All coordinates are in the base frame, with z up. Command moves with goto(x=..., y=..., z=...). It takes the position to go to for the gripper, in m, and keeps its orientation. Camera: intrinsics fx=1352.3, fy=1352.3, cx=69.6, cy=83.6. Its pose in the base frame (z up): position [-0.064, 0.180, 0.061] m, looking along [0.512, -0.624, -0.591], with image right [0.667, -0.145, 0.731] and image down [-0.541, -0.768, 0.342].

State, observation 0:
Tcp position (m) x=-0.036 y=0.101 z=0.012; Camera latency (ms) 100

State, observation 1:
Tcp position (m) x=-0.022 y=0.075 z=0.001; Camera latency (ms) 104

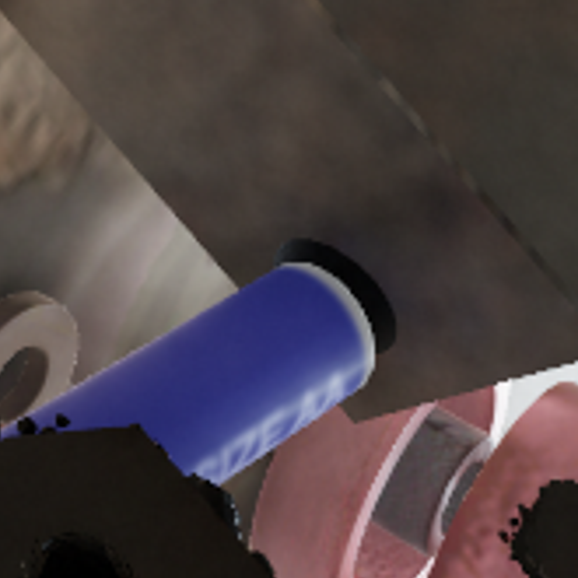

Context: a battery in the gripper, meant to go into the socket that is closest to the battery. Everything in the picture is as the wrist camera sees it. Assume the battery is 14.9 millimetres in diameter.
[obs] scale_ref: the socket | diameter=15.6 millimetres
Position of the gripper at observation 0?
x=-0.036 y=0.101 z=0.012
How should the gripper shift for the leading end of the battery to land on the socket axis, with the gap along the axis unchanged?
goto(x=-0.022, y=0.075, z=0.000)
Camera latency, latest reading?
104 ms
